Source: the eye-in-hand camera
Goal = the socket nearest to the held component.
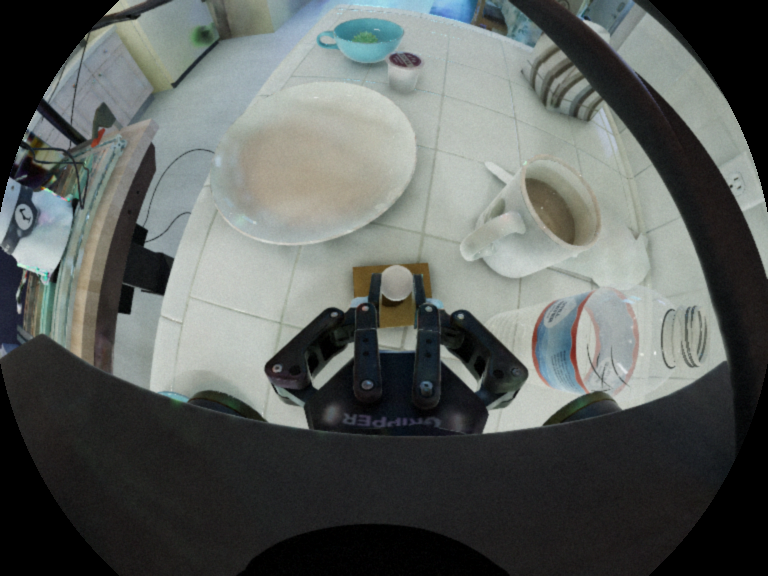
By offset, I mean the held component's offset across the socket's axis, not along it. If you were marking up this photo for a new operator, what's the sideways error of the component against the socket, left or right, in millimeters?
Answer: Right, 2.2 mm

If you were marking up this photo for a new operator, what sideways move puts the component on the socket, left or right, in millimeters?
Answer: Left, 2.2 mm

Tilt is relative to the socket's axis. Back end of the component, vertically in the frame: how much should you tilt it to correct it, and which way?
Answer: 6°, up

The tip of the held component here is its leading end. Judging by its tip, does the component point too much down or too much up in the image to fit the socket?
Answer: up
